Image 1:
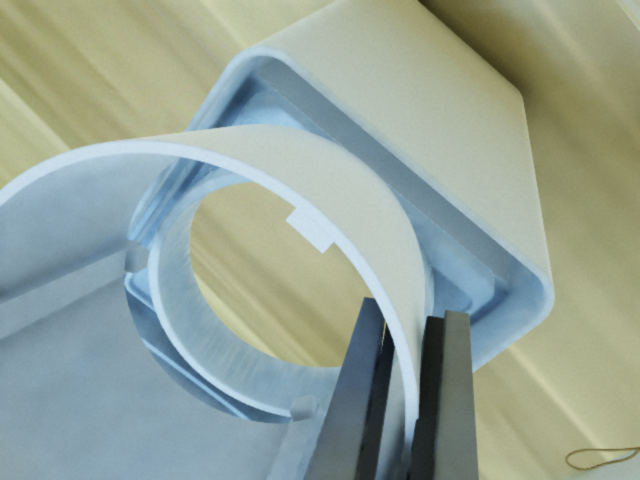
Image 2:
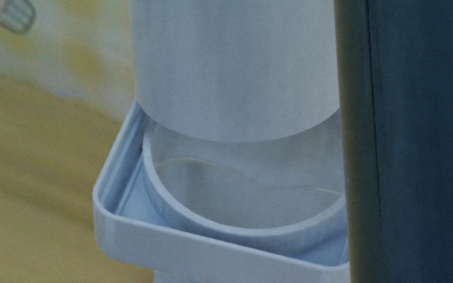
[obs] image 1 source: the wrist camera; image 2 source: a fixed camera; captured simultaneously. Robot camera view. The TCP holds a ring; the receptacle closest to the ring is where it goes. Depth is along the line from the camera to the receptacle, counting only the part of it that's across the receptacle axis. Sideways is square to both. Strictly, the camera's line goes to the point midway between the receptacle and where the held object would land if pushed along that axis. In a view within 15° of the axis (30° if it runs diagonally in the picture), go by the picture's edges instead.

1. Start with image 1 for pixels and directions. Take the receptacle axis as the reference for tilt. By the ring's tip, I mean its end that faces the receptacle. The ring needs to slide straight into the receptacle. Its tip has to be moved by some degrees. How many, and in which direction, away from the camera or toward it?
15 degrees, toward the camera.
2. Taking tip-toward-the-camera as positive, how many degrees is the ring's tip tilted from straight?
-15 degrees
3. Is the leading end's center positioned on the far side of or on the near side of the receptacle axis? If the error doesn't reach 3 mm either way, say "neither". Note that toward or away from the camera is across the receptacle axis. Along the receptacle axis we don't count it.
near side
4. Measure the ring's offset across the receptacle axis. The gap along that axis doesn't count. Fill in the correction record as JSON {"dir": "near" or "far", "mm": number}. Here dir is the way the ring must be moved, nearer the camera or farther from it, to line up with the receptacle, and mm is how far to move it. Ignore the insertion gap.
{"dir": "far", "mm": 12.0}
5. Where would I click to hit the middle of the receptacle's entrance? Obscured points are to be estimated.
(287, 305)
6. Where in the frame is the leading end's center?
(263, 285)
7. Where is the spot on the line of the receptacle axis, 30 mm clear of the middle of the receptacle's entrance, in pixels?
(252, 371)
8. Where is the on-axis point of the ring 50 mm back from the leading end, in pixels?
(188, 367)
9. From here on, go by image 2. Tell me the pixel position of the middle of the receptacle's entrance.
(258, 130)
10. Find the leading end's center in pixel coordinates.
(241, 82)
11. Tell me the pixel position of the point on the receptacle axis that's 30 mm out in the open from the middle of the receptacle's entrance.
(261, 76)
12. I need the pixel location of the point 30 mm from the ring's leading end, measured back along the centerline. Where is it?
(239, 14)
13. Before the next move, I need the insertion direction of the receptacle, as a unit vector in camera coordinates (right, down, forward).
[-0.02, 0.66, 0.75]
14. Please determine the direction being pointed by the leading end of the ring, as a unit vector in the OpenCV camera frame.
[0.02, 0.83, 0.56]
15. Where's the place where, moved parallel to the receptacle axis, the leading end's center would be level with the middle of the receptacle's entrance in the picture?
(240, 105)
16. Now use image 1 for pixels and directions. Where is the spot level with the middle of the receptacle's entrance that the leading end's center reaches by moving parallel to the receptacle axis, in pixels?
(279, 261)
